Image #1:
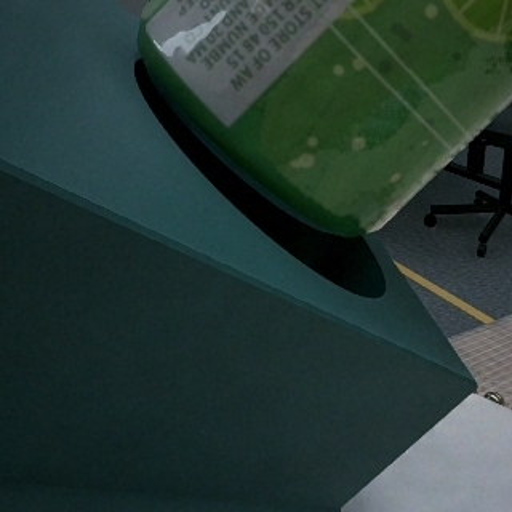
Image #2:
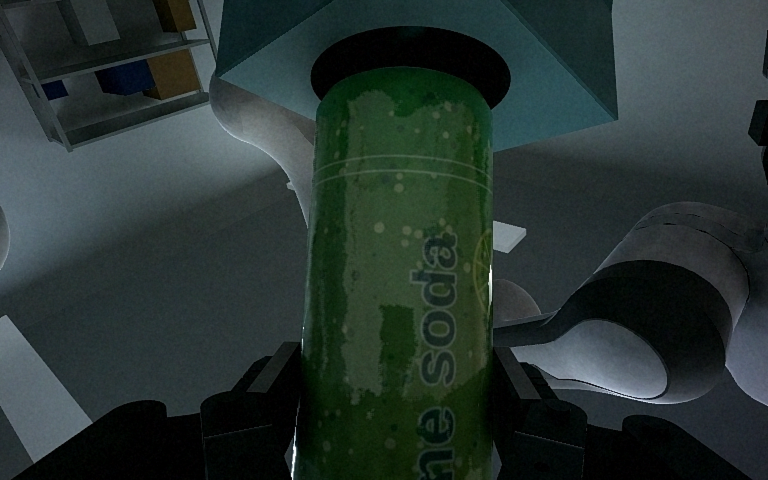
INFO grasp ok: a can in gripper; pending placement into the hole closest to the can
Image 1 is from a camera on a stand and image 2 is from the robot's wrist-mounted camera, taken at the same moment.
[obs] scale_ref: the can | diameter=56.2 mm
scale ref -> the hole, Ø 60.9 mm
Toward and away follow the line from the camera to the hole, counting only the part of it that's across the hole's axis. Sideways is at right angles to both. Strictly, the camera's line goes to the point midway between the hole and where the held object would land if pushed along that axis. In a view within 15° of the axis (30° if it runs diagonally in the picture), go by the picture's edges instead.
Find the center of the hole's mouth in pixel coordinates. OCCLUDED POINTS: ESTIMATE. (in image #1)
(275, 181)
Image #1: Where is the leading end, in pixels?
(251, 147)
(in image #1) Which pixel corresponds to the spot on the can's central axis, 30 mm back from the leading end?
(360, 37)
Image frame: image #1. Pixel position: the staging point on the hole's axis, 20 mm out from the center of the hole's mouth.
(349, 111)
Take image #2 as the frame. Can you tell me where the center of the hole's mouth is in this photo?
(409, 88)
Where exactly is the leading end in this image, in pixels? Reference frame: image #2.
(404, 103)
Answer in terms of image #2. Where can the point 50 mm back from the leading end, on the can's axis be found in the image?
(399, 255)
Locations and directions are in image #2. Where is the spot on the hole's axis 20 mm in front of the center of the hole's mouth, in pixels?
(407, 149)
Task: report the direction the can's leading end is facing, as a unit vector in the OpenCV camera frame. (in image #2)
[0.04, -0.98, 0.18]
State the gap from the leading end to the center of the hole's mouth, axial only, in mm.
1 mm
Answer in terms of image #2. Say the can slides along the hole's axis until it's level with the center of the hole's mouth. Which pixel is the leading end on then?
(404, 100)
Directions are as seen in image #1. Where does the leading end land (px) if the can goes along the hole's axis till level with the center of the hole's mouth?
(247, 151)
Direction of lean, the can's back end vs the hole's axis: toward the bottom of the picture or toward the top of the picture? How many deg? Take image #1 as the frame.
Up, 1 degree
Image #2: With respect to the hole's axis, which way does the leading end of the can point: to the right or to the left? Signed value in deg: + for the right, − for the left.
0
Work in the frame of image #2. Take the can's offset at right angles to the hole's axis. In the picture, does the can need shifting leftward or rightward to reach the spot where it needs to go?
It needs shifting rightward.
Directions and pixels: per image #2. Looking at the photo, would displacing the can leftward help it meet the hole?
No
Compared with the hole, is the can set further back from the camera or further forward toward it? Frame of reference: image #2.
Further back
